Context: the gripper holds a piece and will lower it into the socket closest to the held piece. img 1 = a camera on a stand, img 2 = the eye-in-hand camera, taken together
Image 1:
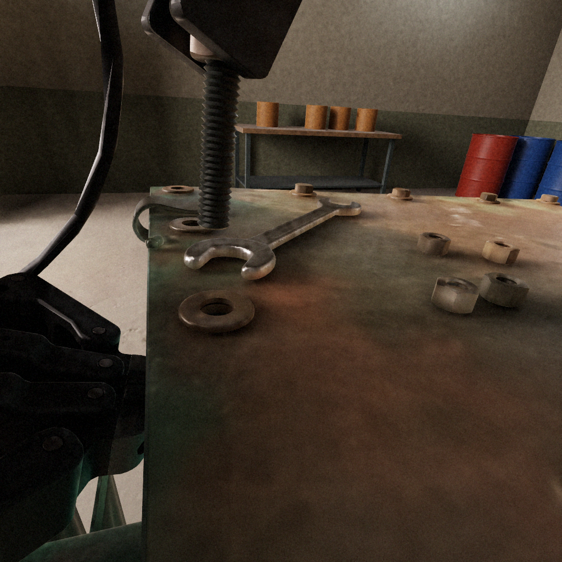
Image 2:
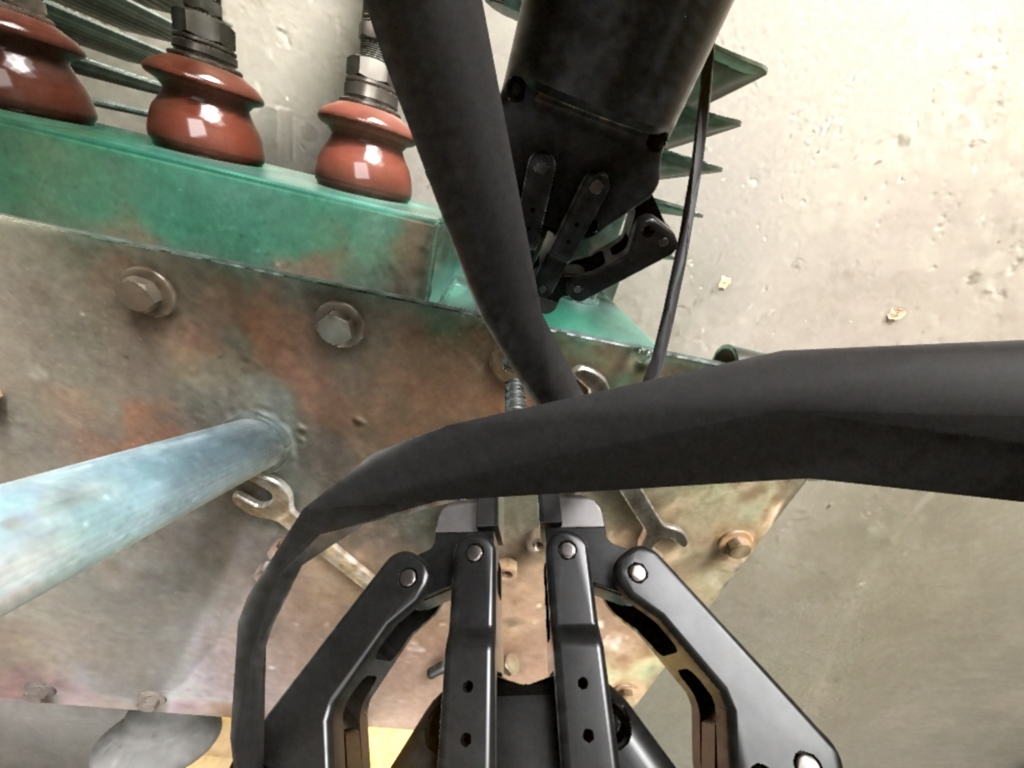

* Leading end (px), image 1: [213, 226]
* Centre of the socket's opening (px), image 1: [217, 306]
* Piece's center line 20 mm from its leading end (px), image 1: [217, 152]
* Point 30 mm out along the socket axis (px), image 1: [219, 215]
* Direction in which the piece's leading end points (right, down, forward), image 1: [-0.14, 0.90, 0.40]
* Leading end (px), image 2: [514, 385]
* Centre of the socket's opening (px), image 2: [512, 363]
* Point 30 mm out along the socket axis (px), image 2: [514, 392]
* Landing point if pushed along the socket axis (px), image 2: [513, 361]
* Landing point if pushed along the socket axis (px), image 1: [212, 307]

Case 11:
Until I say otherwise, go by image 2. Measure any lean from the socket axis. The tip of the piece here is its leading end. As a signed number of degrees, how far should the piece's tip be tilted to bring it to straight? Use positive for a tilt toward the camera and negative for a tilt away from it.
-3°

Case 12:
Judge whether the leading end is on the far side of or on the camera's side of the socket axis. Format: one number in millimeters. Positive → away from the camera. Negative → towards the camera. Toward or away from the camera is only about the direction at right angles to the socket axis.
-1.6

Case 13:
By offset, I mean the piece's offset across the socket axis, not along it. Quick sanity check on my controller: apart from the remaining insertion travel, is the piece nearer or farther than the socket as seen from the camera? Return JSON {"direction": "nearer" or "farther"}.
{"direction": "nearer"}

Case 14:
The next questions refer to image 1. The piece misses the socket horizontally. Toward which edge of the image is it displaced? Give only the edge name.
left
